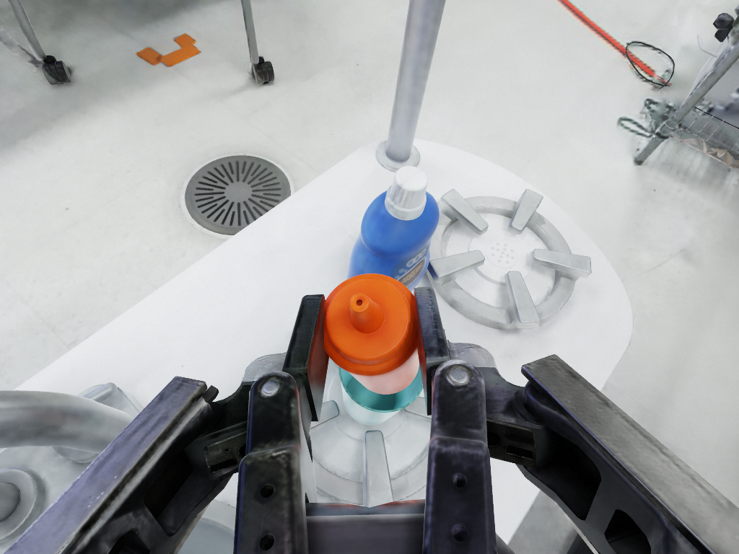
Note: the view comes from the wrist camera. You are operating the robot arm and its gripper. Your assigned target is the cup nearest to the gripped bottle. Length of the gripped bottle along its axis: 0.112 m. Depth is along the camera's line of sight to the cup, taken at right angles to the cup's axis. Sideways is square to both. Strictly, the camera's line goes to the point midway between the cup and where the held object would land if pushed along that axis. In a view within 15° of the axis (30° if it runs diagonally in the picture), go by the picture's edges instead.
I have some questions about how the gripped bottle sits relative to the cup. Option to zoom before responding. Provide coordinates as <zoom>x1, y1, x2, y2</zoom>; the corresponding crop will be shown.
<zoom>190, 150, 530, 490</zoom>
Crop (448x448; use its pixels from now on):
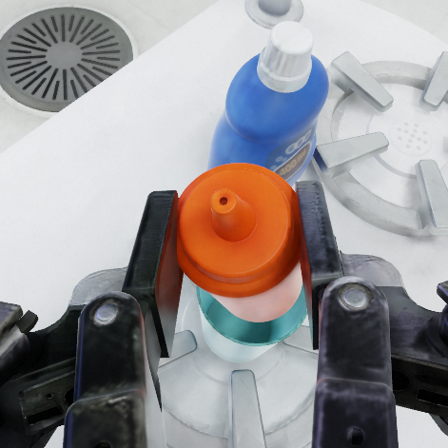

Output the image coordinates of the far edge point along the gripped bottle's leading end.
[273, 236]

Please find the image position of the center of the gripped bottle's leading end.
[258, 276]

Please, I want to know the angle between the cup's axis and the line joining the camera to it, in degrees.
19°

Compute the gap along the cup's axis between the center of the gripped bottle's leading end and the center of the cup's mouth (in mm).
13.1 mm

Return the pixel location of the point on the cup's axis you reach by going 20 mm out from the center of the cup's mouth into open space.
[261, 270]

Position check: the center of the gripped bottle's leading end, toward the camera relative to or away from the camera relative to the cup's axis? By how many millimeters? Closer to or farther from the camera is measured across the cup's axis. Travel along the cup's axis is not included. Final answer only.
Toward, 0.3 mm

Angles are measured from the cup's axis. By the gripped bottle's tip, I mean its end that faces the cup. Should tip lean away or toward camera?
toward

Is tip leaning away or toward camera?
away

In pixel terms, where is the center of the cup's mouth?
[254, 286]

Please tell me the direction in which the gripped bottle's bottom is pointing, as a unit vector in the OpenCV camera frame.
[0.10, 0.33, 0.94]

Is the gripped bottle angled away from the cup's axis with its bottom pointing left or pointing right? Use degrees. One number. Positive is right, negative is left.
7

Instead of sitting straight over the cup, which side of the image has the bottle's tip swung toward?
Right
